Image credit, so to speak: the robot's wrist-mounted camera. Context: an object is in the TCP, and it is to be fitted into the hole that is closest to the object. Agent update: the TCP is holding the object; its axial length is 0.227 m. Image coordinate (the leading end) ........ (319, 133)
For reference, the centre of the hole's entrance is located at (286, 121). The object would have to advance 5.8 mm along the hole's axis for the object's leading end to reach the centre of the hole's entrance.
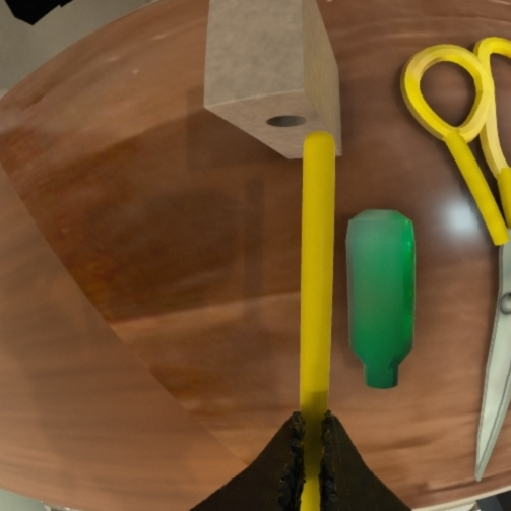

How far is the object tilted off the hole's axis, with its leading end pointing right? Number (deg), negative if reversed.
3
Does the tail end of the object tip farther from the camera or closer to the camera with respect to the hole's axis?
closer
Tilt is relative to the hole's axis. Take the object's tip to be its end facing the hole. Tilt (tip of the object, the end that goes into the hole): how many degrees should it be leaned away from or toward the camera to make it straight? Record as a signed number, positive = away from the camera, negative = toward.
-4°
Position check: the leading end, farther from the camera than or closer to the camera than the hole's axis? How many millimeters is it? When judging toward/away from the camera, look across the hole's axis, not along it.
closer, 7 mm
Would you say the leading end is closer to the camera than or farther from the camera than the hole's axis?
closer
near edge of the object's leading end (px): (320, 128)
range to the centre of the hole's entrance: 9.6 cm
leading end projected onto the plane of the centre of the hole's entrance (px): (319, 113)
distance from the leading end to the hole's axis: 11 mm
